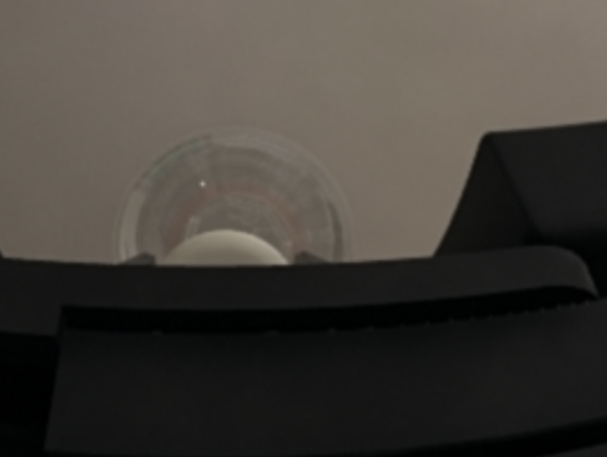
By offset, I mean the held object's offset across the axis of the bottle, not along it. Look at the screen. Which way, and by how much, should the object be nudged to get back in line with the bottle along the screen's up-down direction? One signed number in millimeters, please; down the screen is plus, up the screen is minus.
-10 mm

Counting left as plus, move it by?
-2 mm

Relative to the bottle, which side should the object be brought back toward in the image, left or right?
Right

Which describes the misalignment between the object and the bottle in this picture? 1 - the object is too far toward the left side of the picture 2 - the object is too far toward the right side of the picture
1
